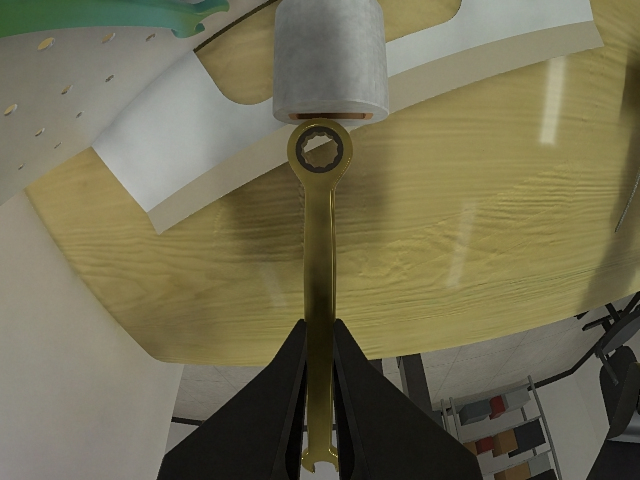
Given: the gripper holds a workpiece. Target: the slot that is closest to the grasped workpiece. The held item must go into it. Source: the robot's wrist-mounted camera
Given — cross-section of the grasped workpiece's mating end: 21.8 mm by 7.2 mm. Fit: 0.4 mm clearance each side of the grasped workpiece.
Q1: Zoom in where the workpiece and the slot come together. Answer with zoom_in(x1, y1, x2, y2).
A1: zoom_in(160, 10, 490, 340)
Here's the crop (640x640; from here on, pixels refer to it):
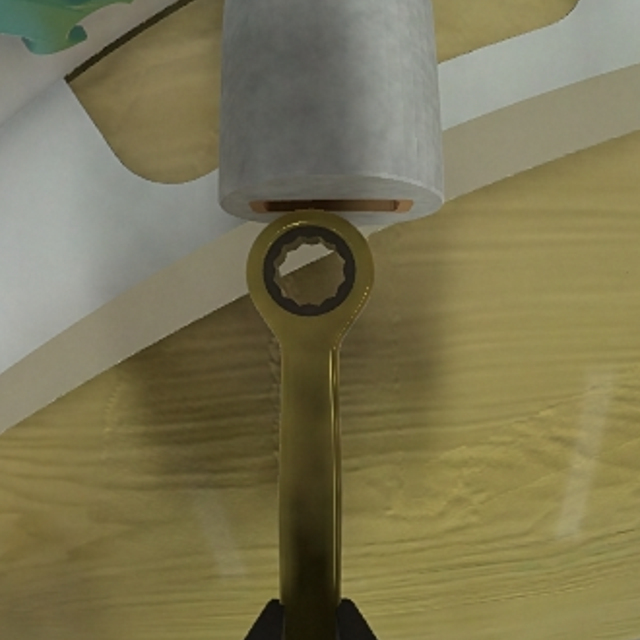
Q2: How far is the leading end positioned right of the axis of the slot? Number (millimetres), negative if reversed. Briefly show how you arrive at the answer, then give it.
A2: Leading end at (310, 212), slot at (331, 205)
Gap along the axis ≈ 0.6 mm
Pushed straight in, it lands at (310, 208)
Its miss has a component of 20.7 px left
Scale that way ≈ 5.88 px/mm
Offset = 20.7 / 5.88 = 3.5 mm
=> -3.5
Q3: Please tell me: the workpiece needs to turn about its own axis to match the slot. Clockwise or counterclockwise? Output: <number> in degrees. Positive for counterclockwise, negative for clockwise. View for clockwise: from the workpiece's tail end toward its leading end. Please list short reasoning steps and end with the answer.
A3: Across its leading end, its midline runs from (279, 212) to (342, 211)
Matched to the slot, that would run from (278, 212) to (342, 212)
So it's rolled about 2° counterclockwise
=> -2
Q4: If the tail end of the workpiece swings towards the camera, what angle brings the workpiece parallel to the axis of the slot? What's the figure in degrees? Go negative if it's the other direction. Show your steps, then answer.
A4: If it were straight, the workpiece would be seen about 77° from end-on
It's seen about 76° from end-on
Its tail end leans 77 - 76 = 1° towards the camera, so its leading end points away from the camera
=> -1
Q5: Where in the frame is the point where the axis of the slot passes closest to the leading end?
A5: (331, 208)
